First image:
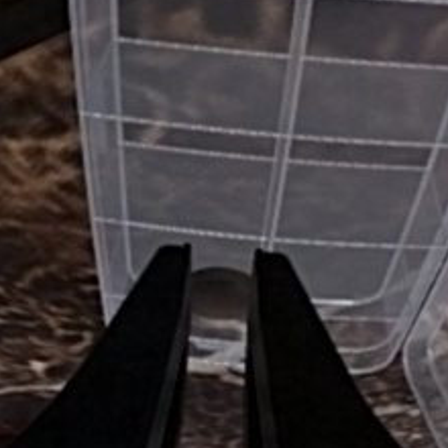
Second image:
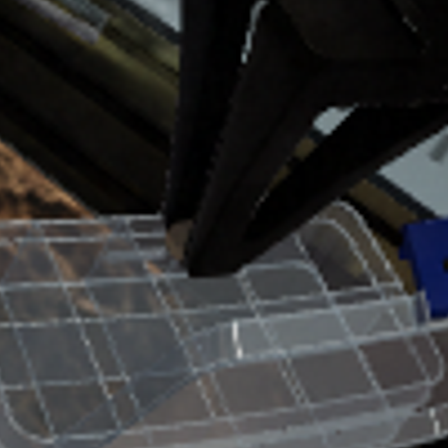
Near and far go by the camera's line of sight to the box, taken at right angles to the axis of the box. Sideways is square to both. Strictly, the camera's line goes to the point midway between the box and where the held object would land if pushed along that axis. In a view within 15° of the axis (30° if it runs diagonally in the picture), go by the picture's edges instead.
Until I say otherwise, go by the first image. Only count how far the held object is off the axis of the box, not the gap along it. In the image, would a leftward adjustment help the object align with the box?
Yes
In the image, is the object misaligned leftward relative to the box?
No
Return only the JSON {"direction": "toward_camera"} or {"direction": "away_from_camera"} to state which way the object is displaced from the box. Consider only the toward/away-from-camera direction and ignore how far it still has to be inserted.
{"direction": "away_from_camera"}
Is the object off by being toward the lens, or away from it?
Away from the lens, 10 mm.
